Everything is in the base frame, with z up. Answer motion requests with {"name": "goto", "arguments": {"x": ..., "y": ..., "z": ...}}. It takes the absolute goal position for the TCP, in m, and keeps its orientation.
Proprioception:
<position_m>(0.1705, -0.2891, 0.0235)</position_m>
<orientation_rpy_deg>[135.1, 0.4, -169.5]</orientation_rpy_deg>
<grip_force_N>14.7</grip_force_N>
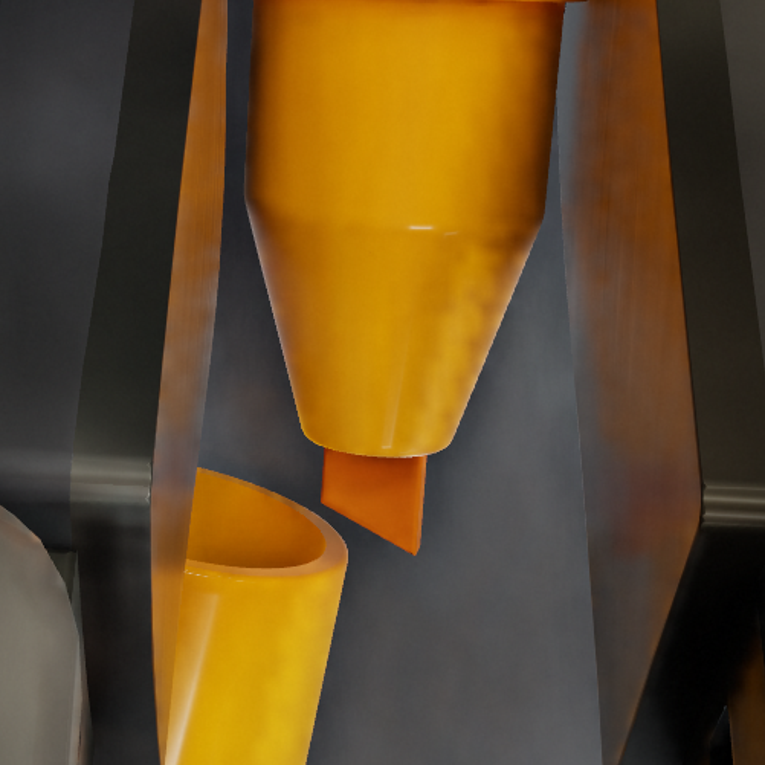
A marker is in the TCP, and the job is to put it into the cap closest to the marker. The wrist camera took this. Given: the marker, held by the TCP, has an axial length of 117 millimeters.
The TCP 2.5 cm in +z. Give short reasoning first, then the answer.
Now at (0.1705, -0.2891, 0.0235)
Move by (0.0000, 0.0000, 0.0250)
x: 0.1705 + 0.0000 = 0.1705
y: -0.2891 + 0.0000 = -0.2891
z: 0.0235 + 0.0250 = 0.0485
=> {"name": "goto", "arguments": {"x": 0.1705, "y": -0.2891, "z": 0.0485}}
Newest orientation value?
[135.1, 0.4, -169.5]
